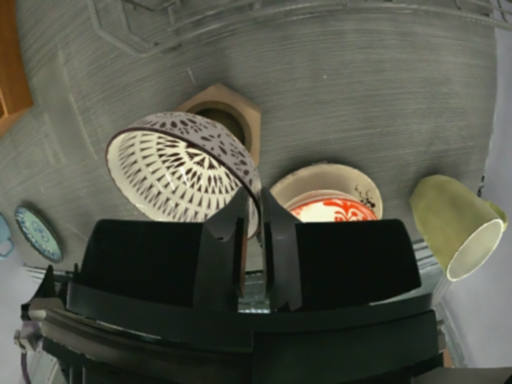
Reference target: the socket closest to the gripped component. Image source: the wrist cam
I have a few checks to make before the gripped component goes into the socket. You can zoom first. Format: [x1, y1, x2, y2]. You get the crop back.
[170, 90, 330, 250]
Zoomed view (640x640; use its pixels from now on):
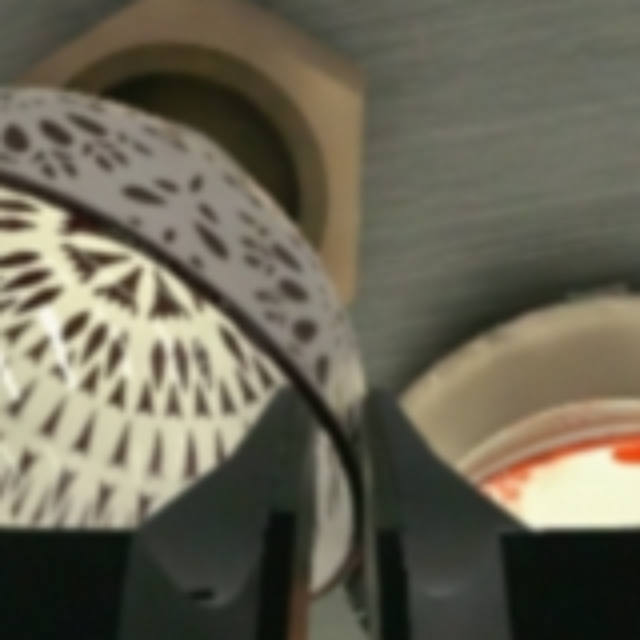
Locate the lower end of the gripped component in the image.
(160, 209)
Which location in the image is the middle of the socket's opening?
(171, 197)
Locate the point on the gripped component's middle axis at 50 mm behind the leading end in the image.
(48, 394)
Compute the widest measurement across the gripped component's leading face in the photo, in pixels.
234 px
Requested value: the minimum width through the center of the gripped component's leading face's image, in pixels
163 px
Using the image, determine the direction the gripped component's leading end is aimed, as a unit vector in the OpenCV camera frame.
[0.26, -0.76, 0.60]
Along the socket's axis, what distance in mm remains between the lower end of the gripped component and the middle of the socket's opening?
10.0 mm
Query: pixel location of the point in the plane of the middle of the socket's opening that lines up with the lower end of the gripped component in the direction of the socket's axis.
(170, 194)
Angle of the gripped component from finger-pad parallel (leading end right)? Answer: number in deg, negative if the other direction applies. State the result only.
14
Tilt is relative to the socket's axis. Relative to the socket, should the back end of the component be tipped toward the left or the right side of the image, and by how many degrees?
Toward the right side, 13 degrees
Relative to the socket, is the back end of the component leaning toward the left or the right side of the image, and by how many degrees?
Toward the left side, 13 degrees
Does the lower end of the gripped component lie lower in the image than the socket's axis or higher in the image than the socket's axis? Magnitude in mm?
higher, 0.6 mm
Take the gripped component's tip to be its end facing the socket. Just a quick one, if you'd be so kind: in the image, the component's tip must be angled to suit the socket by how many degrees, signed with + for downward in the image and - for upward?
+19°
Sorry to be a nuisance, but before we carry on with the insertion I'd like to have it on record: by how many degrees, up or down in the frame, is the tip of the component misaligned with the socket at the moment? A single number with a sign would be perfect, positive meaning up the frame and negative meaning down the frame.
+19°
